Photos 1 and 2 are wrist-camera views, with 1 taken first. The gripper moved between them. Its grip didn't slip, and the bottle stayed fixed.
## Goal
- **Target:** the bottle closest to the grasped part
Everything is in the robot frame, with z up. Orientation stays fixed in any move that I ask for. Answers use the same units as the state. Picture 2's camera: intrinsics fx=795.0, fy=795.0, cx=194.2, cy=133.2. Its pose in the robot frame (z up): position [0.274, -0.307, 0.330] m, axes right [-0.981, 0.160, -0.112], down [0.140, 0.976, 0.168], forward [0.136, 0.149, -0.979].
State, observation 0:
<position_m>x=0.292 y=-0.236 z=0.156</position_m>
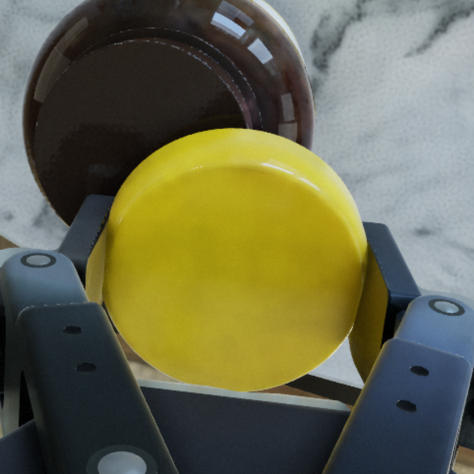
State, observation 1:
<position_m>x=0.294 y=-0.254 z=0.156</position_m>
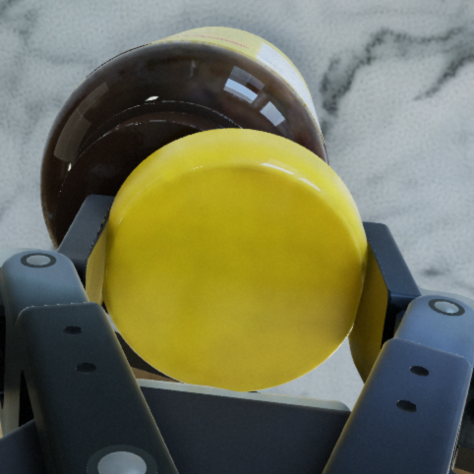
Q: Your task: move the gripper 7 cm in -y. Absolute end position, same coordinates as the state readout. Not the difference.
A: x=0.294 y=-0.324 z=0.156
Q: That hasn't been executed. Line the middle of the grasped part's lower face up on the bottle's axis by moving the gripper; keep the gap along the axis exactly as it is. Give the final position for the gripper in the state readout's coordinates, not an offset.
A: x=0.310 y=-0.259 z=0.156
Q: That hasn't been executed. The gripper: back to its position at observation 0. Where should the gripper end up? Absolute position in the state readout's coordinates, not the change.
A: x=0.292 y=-0.236 z=0.156
